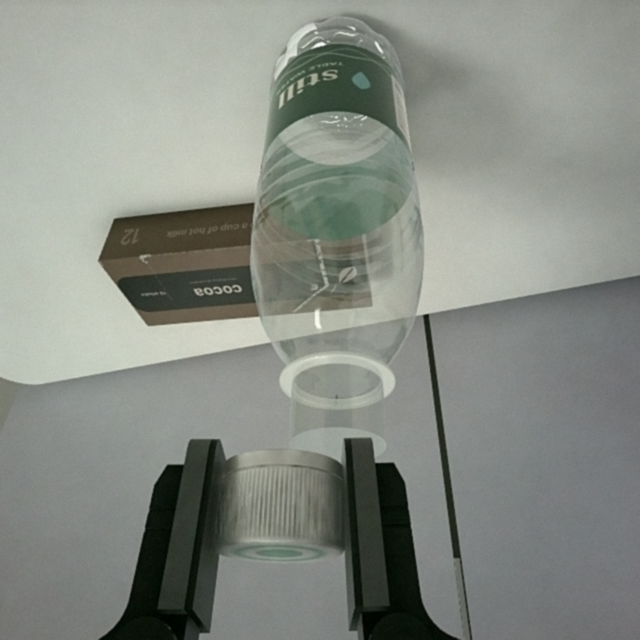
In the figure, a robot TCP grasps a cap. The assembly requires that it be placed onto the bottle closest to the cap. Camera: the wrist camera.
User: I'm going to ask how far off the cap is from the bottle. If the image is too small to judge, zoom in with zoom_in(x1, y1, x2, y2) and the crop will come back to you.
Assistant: zoom_in(130, 340, 430, 640)
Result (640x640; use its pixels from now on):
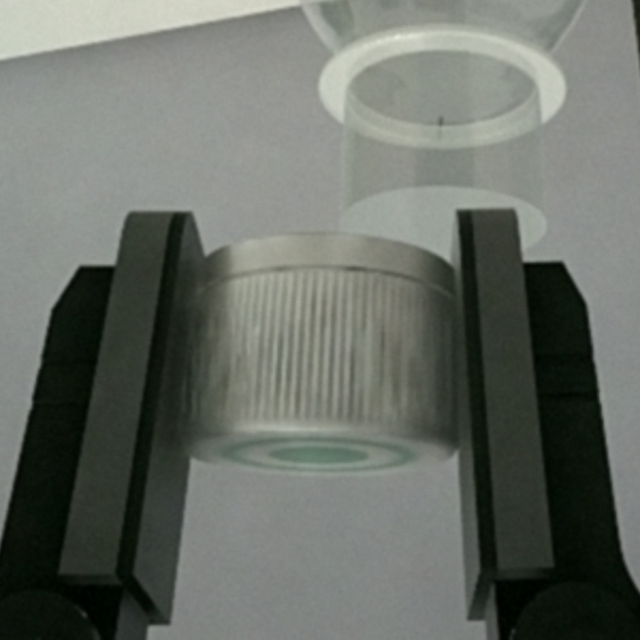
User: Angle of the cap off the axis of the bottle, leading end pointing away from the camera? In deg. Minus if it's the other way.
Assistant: -2
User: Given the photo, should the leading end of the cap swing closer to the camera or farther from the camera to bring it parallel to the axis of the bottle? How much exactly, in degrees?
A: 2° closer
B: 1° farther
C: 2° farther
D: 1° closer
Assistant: C
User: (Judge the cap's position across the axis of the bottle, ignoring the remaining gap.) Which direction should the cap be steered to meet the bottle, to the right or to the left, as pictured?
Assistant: It should be steered to the right.
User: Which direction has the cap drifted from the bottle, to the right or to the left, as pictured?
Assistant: It has drifted to the left.
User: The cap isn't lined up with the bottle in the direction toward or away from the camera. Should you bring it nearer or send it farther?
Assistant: Farther
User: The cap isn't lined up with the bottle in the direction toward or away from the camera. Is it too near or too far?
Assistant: Too near
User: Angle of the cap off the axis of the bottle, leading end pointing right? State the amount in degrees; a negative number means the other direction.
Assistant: 0
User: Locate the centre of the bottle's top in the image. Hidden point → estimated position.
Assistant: (442, 228)
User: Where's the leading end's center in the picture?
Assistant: (327, 274)
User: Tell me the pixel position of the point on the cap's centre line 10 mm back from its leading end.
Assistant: (323, 363)
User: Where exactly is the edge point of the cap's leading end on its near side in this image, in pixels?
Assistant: (322, 229)
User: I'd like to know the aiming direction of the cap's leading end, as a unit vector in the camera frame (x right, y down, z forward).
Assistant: [0.01, -0.83, 0.55]
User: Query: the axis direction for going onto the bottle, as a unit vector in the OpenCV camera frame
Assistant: [0.01, -0.82, 0.58]
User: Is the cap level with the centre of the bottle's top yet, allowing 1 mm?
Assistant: no
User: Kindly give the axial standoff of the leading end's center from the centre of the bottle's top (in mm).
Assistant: 6
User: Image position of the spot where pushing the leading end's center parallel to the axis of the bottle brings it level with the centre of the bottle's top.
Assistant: (330, 223)
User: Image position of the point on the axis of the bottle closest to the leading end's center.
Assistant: (443, 279)
